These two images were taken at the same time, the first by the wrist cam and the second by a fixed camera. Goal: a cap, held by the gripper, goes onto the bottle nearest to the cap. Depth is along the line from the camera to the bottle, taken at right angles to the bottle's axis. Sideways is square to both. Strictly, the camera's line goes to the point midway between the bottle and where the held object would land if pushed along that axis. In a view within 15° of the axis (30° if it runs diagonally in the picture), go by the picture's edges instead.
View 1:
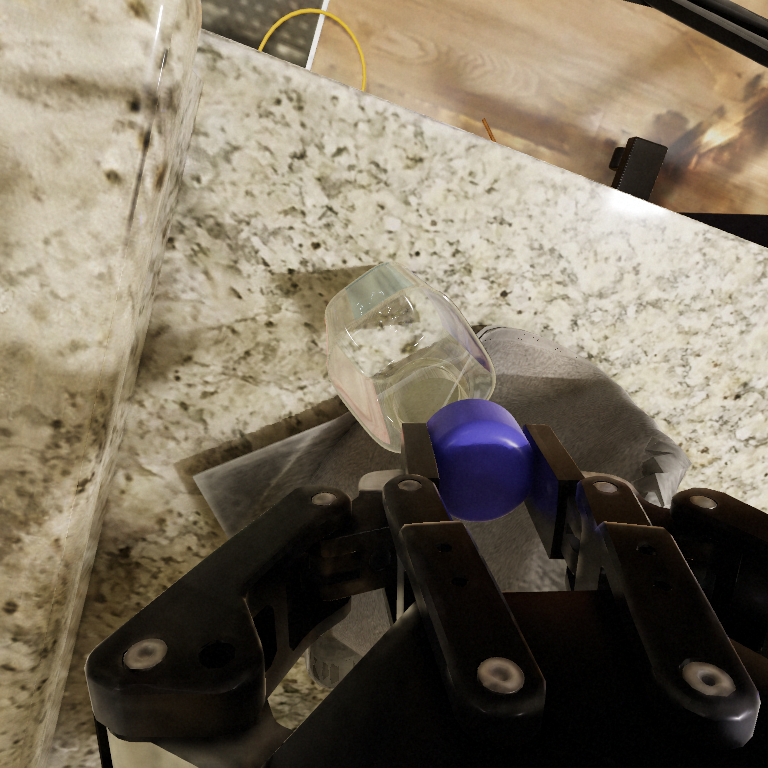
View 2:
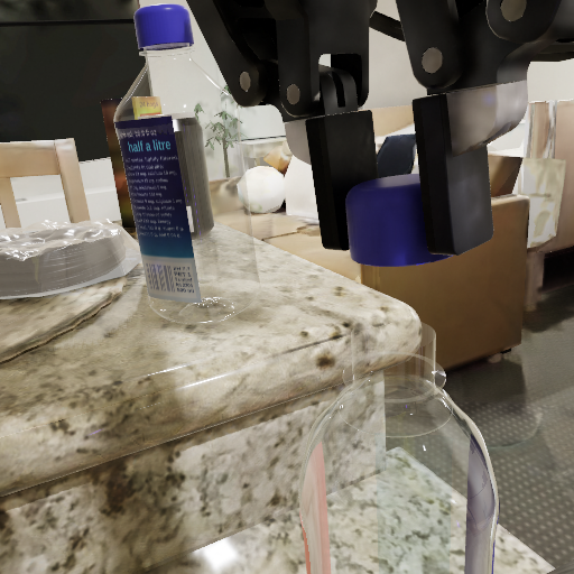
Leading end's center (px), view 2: [406, 251]
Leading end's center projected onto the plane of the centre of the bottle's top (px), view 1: [451, 415]
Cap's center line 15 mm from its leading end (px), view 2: [401, 198]
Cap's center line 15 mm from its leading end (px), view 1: [479, 470]
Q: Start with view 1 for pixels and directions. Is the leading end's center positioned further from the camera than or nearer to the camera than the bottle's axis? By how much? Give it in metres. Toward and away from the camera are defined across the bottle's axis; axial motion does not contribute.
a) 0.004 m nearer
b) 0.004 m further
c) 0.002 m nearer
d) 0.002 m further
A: b
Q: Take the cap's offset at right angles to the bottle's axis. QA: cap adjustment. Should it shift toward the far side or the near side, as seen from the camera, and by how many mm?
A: Near side, 4 mm
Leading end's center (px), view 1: [470, 447]
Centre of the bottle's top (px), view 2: [392, 333]
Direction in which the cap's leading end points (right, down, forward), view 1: [-0.03, -0.32, 0.95]
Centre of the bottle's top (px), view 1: [434, 413]
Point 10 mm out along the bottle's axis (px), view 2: [391, 302]
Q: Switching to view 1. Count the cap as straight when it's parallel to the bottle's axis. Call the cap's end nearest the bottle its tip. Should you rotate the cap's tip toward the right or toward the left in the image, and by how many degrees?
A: Toward the left, 4.0°
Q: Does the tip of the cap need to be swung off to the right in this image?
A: No.
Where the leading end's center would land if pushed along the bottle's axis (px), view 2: [407, 338]
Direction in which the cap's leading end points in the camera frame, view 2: [0.14, 0.95, 0.29]
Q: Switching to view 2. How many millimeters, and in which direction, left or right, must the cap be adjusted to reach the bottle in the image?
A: 4 mm, left
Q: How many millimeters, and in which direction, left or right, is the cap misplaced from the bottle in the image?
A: 4 mm, right
